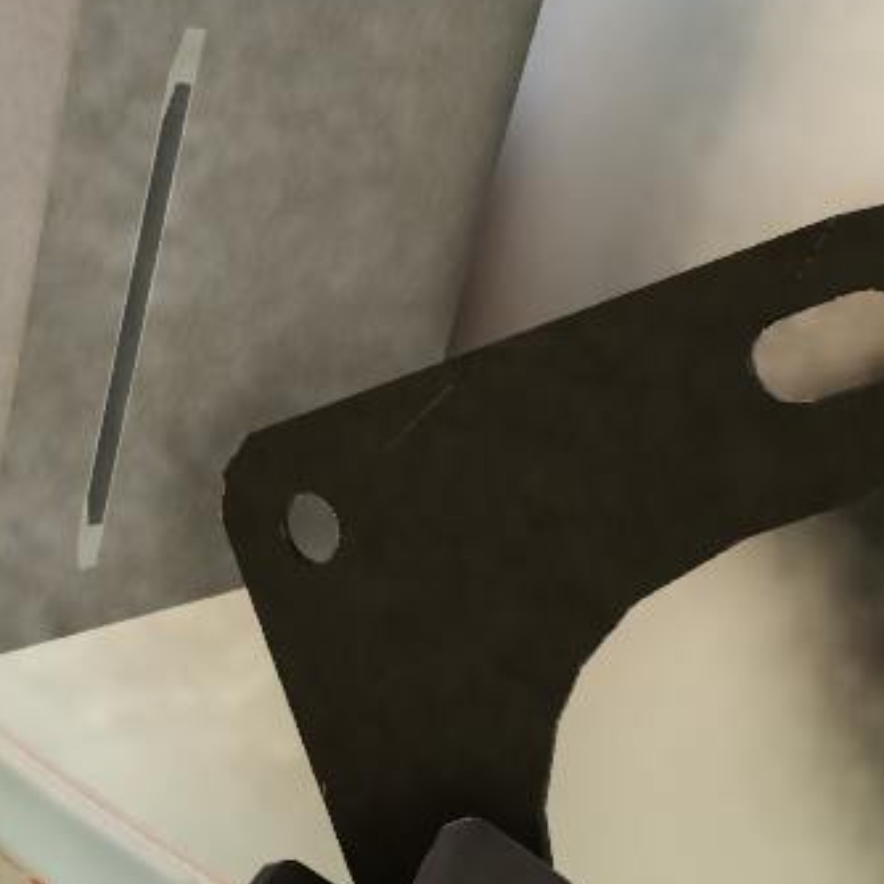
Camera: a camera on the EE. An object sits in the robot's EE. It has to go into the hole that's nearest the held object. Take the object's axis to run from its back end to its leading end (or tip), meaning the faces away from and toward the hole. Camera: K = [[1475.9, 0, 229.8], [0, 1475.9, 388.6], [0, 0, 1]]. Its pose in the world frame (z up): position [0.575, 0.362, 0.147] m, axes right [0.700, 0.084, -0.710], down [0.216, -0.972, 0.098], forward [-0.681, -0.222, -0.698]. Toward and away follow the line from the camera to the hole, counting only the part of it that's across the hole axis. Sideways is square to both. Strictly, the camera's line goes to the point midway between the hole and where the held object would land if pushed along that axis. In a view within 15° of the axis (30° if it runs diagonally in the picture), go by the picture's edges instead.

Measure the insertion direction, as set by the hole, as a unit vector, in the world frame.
[-0.98, 0.18, 0.00]
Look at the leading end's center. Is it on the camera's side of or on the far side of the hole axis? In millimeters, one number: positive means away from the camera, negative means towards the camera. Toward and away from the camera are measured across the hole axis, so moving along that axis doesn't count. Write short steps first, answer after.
Leading end at (224, 469), hole at (133, 316)
Gap along the axis ≈ 12.4 mm
Pushed straight in, it lands at (143, 418)
Its miss has a component of 60.5 px away from the camera
Scale that way ≈ 6.77 px/mm
Offset = 60.5 / 6.77 = 8.9 mm
So: 8.9
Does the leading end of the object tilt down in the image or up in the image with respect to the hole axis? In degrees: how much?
1° up
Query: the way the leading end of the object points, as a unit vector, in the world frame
[-0.96, 0.25, 0.08]
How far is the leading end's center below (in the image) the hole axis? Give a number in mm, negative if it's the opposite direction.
8.2
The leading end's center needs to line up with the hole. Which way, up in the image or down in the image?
up
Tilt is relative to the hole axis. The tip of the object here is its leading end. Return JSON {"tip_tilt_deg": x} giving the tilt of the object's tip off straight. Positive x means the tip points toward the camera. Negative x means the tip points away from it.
{"tip_tilt_deg": 6}
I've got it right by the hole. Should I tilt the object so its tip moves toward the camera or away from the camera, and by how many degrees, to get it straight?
Tip away from the camera, 6°
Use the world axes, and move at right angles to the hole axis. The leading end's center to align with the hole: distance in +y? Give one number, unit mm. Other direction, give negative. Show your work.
Move down in the image ≈ -8.2 mm, along [-0.16, -0.87, 0.46]
Move away from the camera ≈ -8.9 mm, along [-0.08, -0.46, -0.89]
y: -8.2 × -0.87 + -8.9 × -0.46 = 11.2 mm
So: 11.2
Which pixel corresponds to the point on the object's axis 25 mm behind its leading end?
(426, 604)
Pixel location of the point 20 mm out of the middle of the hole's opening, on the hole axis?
(275, 396)
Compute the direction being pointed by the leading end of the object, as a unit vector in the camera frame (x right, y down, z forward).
[-0.71, -0.44, 0.54]
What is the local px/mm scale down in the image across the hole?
10.2
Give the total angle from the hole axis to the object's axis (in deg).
6
